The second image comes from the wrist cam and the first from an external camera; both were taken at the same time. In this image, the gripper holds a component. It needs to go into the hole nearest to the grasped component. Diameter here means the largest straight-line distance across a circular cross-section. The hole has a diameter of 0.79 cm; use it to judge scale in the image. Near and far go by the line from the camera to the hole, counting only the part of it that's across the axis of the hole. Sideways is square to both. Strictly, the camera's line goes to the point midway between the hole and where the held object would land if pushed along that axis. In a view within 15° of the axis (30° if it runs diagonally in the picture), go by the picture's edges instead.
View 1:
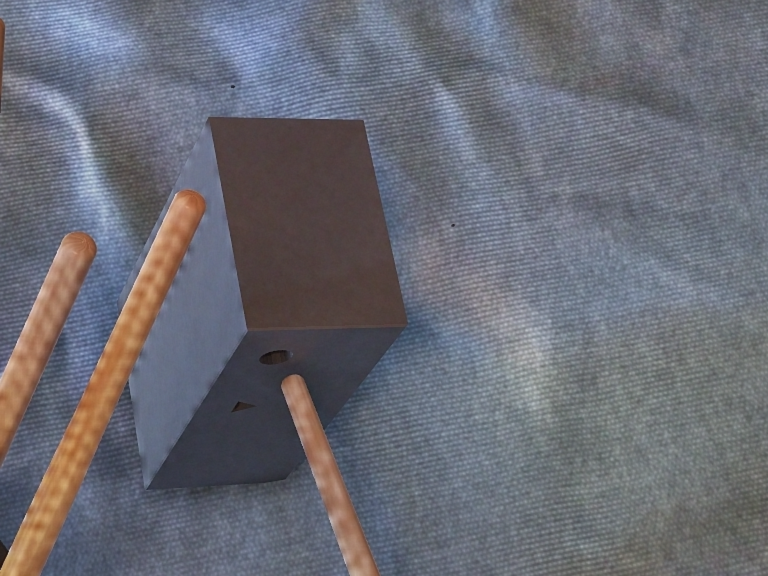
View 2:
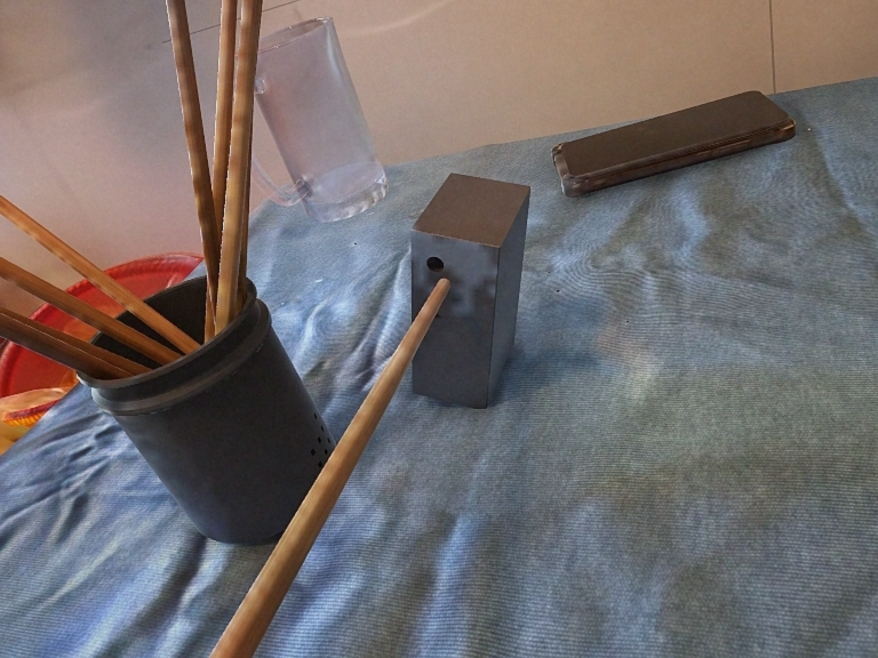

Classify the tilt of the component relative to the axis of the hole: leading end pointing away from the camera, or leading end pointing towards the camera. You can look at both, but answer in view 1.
away
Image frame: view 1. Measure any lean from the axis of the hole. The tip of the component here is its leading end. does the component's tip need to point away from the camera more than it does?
no
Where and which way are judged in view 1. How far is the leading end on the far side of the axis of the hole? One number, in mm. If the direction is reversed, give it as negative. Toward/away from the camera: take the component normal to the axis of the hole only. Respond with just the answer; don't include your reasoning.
8.5
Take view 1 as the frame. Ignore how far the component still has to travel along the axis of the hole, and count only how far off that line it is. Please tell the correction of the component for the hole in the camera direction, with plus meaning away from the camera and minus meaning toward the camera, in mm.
-8.5 mm
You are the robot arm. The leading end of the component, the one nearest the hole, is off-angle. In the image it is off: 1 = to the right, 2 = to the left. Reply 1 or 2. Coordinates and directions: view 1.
2
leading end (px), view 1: (290, 378)
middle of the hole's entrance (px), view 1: (275, 357)
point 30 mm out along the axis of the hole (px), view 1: (297, 476)
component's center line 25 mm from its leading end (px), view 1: (323, 465)
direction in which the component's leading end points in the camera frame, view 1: [-0.33, -0.78, 0.53]
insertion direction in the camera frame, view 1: [-0.19, -0.89, 0.42]
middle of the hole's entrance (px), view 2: (435, 264)
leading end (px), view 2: (445, 283)
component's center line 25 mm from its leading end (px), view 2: (431, 307)
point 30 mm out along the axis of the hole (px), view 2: (411, 303)
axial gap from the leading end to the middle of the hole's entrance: 2.6 mm
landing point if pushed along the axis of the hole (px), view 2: (446, 280)
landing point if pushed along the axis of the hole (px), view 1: (289, 369)
